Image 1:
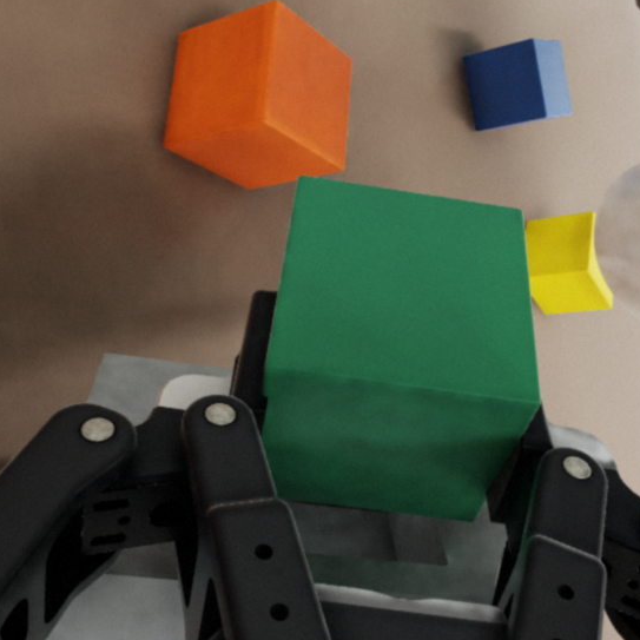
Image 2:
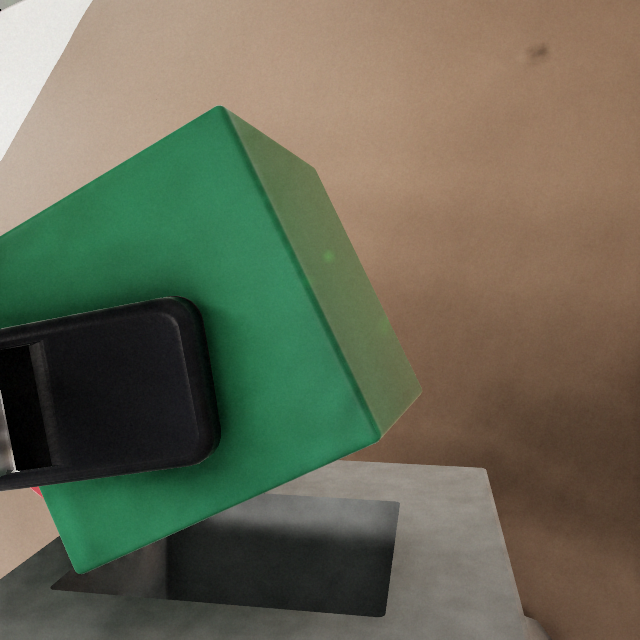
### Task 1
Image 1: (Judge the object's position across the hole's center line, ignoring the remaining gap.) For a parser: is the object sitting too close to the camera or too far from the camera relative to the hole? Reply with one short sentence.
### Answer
It is too far from the camera.
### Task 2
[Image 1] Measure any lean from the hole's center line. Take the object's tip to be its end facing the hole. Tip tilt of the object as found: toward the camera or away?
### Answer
As found, the tip is tilted 27.8° away from the camera.
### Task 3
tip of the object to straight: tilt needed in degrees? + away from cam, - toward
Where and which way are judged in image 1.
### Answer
-27.8°
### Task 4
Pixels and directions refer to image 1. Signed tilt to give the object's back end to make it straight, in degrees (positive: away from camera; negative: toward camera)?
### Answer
+27.8°
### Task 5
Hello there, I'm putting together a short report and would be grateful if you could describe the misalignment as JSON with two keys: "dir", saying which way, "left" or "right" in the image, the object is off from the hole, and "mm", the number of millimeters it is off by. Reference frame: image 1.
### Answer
{"dir": "right", "mm": 7.5}
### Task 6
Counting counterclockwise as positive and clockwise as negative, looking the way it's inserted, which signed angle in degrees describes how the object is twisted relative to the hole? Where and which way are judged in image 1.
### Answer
-5.0°
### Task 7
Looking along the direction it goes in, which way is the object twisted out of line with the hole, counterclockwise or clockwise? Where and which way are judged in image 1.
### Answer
It's twisted 5.0° clockwise out of line.
